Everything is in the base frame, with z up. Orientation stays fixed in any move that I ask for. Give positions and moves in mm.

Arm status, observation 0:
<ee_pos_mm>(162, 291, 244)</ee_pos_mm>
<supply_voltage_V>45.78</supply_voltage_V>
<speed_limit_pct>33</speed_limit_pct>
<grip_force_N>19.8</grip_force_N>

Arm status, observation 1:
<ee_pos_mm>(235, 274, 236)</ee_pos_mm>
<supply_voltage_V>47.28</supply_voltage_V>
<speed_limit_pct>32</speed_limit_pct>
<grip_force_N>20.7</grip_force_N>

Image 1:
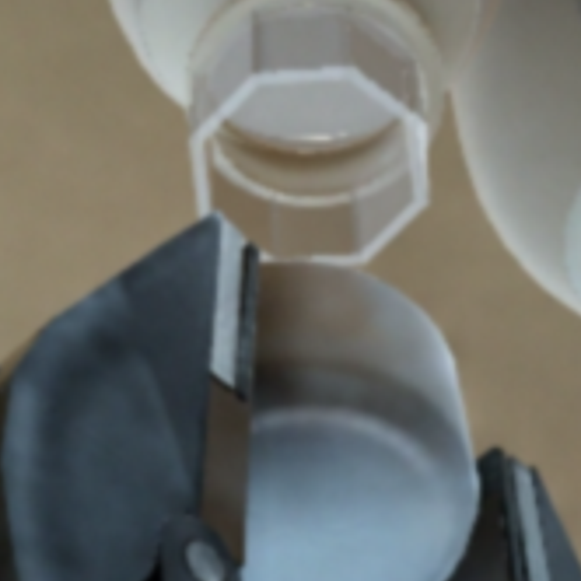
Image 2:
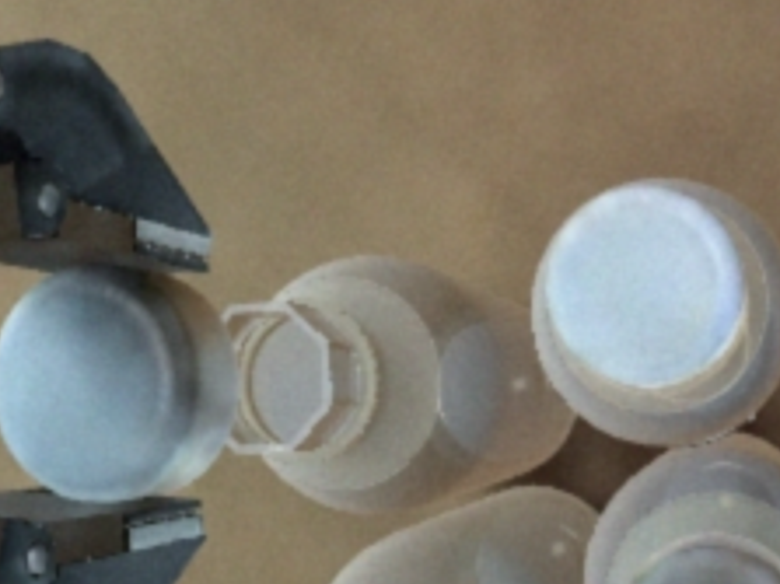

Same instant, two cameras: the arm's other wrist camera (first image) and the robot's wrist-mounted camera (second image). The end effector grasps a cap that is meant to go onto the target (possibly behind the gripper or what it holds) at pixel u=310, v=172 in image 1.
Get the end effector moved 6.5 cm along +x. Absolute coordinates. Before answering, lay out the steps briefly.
Now at (235, 274, 236)
Move by (65, 0, 0)
x: 235 + 65 = 300
y: 274 + 0 = 274
z: 236 + 0 = 236
=> (300, 274, 236)

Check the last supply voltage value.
47.28 V
